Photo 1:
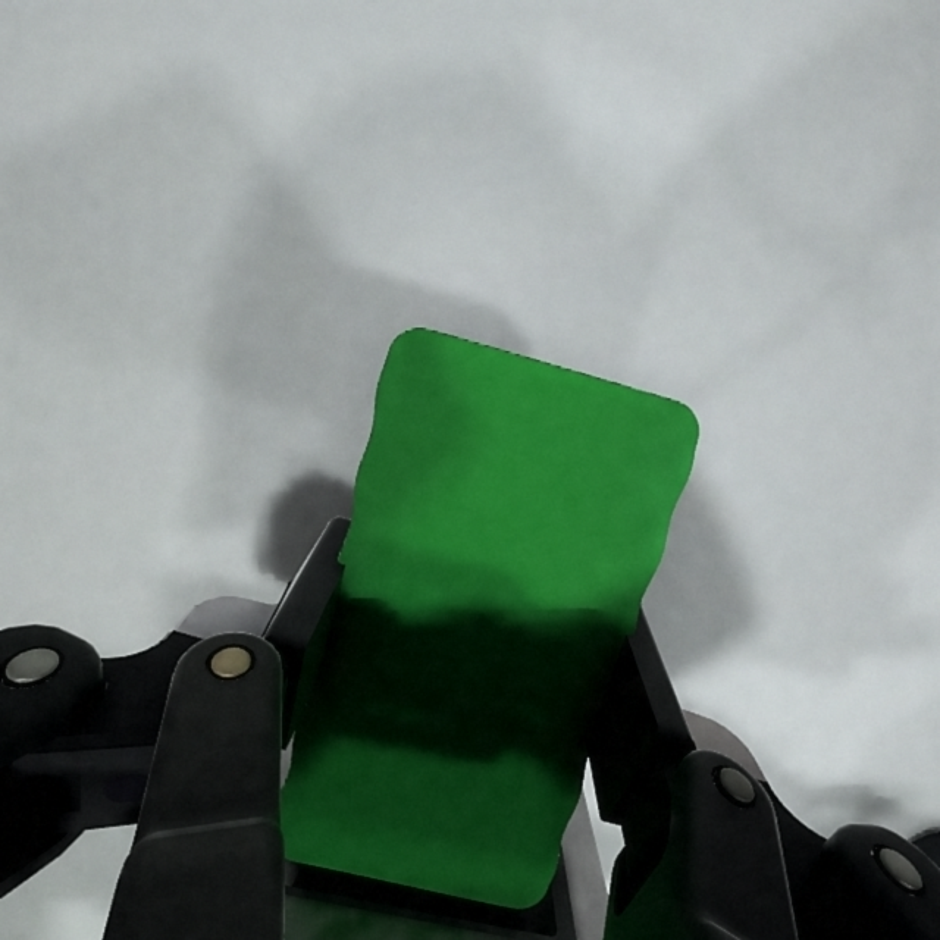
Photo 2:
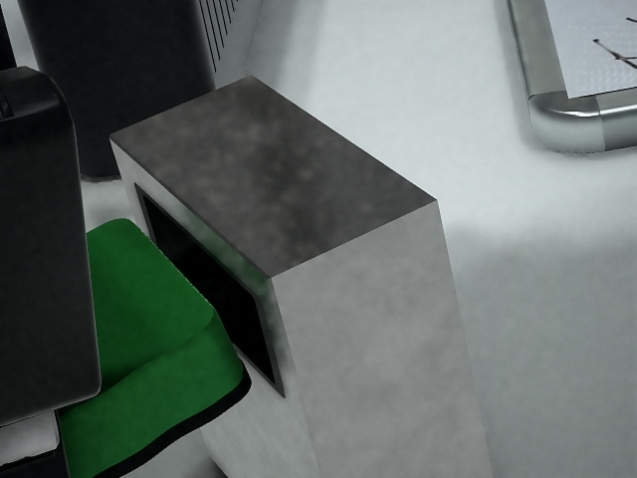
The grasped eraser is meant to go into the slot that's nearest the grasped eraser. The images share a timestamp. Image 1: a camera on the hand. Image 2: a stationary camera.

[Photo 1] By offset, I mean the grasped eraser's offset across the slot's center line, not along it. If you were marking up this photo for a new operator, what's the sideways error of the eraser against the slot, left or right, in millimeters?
Left, 4 mm

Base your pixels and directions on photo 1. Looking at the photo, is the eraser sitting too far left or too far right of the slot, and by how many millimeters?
Too far left, 4 mm

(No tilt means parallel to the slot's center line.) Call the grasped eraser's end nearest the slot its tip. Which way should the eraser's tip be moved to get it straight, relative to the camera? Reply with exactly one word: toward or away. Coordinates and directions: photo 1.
away

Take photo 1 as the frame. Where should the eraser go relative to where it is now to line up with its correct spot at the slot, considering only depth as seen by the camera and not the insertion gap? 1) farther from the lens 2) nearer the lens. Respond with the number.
1

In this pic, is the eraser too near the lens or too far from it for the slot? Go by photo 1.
Too near
